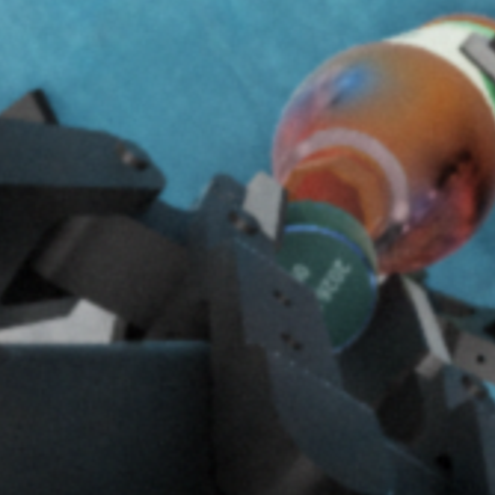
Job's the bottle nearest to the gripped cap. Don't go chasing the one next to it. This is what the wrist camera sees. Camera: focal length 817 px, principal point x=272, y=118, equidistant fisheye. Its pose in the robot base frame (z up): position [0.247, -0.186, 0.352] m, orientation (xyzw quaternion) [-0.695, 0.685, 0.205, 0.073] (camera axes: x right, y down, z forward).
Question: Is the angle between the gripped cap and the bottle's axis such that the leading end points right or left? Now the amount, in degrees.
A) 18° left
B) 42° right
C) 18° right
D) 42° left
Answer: A
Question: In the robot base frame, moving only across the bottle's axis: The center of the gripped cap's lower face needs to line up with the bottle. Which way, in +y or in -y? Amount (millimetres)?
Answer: +y, 1.9 mm
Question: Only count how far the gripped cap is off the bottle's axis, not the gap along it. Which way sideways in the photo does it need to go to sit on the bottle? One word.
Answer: left
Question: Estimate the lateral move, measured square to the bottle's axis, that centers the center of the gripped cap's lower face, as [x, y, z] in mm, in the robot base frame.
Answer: [6.8, 1.9, 0.0]
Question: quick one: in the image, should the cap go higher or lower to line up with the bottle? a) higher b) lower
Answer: a
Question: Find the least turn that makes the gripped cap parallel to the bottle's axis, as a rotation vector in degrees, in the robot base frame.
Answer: [-18, -1, 0]
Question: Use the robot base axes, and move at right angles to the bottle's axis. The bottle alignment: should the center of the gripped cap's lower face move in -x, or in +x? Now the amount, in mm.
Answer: +x, 6.8 mm
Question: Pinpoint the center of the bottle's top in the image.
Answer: x=322, y=213
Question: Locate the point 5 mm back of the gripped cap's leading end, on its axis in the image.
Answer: x=306, y=274
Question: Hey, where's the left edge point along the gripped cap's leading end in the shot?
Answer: x=238, y=263
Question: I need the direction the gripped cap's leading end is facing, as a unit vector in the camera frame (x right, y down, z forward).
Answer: [0.08, -0.18, 0.98]
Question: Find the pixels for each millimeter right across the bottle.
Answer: 4.3
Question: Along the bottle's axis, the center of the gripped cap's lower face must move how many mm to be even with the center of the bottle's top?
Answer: 14.9 mm
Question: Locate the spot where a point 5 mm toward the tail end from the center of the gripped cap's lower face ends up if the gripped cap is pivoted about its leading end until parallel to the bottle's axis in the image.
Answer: x=298, y=274
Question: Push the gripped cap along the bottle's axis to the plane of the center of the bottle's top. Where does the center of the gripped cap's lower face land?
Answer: x=330, y=243
